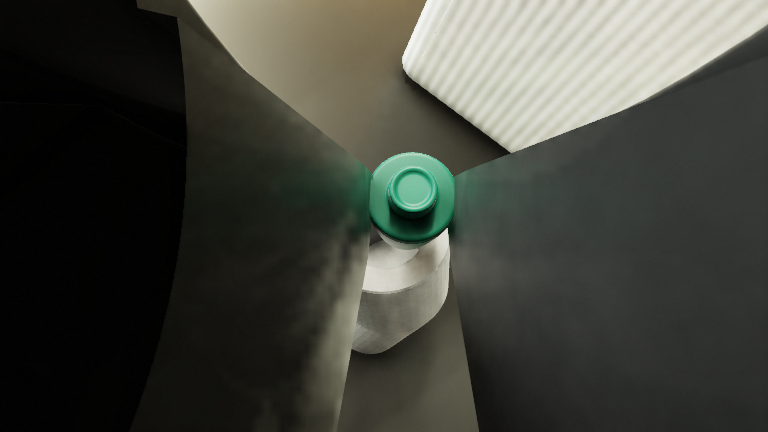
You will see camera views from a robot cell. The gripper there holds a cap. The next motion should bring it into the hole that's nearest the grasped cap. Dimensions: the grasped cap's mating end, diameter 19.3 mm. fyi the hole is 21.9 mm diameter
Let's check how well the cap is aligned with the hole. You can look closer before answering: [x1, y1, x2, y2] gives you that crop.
[300, 0, 610, 310]
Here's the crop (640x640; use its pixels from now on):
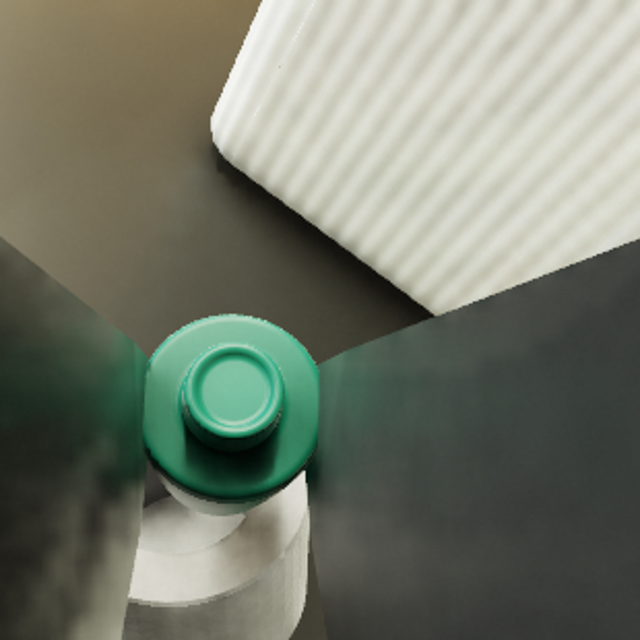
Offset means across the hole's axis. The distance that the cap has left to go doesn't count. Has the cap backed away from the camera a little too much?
No
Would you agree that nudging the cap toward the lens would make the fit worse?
Yes
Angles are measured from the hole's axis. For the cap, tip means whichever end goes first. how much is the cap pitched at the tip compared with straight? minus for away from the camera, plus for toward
-26.2°
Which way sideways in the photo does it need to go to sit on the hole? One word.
left
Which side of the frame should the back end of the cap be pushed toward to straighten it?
Left
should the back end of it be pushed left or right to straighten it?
left
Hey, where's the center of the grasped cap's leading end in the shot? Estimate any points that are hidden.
(220, 450)
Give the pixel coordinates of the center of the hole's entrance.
(175, 484)
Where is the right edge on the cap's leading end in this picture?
(287, 442)
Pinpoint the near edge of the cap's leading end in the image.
(229, 516)
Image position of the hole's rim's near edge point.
(183, 553)
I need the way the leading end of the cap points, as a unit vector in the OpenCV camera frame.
[0.02, 0.21, 0.98]
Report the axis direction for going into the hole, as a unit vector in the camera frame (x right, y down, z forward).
[0.10, 0.62, 0.78]
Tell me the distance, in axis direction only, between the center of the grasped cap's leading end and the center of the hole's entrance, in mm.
7.5 mm
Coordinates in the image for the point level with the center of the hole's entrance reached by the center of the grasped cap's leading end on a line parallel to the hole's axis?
(224, 484)
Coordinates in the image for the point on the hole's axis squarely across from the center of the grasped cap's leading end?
(169, 450)
